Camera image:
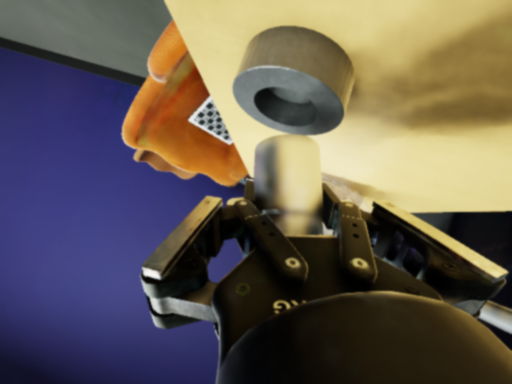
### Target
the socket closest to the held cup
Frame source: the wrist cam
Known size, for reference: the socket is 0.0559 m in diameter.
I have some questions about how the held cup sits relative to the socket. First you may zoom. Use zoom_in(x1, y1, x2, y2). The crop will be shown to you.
zoom_in(180, 60, 390, 270)
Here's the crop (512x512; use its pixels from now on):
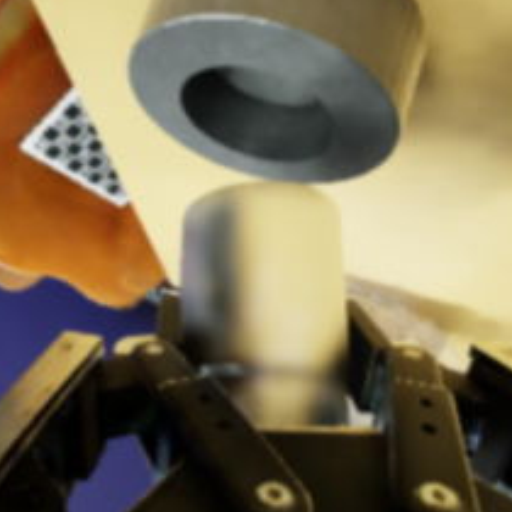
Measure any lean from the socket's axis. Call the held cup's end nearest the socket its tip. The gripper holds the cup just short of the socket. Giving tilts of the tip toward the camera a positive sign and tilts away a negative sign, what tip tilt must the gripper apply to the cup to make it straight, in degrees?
+4°
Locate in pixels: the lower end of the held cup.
[259, 208]
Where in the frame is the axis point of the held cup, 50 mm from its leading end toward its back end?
[261, 353]
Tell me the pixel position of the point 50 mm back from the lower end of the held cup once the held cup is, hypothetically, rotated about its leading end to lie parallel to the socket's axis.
[214, 346]
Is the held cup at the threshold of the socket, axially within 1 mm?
No
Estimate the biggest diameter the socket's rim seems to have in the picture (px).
162 px
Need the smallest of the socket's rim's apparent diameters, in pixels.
85 px
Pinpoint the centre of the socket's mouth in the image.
[256, 120]
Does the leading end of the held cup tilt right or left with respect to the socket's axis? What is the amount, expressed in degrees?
Left, 18°
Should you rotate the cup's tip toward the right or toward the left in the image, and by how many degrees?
Toward the right, 18°
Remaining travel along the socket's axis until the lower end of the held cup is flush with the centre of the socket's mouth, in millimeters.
29.5 mm
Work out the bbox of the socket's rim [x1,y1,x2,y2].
[180, 66, 337, 161]
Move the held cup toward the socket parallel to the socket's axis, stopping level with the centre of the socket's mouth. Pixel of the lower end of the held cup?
[284, 131]
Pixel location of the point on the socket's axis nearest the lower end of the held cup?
[230, 198]
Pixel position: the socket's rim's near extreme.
[268, 72]
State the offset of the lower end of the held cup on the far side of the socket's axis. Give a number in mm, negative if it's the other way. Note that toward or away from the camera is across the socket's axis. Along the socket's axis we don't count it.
1.1
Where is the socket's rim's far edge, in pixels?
[247, 155]
